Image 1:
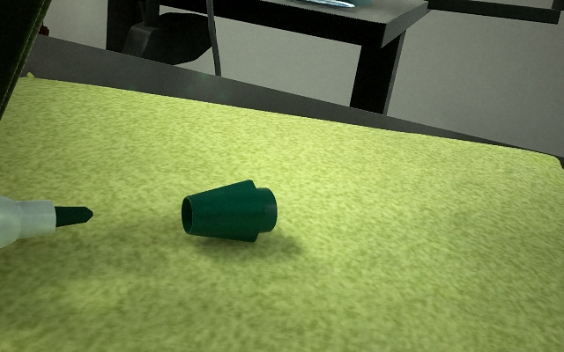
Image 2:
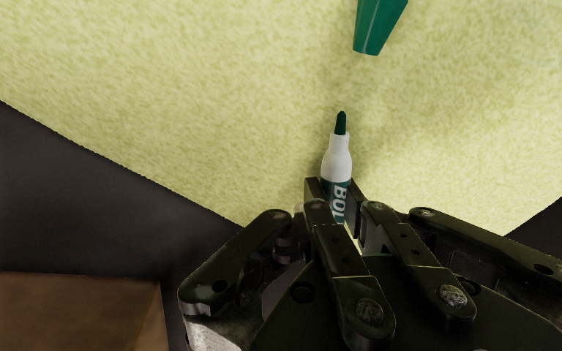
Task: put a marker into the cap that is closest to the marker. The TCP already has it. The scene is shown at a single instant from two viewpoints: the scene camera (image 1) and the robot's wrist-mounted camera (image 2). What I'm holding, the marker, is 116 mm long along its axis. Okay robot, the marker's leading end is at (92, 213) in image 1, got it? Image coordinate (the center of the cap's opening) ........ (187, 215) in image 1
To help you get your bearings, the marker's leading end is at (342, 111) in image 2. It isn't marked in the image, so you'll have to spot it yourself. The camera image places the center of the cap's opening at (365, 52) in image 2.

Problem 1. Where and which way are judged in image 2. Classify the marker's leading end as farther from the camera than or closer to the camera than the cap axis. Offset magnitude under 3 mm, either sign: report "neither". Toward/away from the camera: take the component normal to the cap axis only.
neither
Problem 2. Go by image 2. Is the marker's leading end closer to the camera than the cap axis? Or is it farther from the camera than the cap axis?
closer
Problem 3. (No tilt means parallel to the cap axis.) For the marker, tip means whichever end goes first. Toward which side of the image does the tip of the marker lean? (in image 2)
Left
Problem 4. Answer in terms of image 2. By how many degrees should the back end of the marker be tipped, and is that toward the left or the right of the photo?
11°, toward the left.
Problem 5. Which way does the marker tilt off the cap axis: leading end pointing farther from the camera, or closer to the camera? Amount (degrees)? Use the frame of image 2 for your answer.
farther, 1 degree
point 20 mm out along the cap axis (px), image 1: (122, 219)
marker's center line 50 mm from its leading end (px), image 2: (333, 193)
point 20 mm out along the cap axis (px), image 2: (351, 94)
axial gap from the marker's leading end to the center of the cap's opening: 28.5 mm
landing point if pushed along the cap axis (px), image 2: (360, 52)
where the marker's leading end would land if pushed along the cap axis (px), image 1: (184, 208)
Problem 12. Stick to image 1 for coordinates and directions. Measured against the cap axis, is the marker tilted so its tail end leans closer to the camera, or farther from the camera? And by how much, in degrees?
closer, 11 degrees
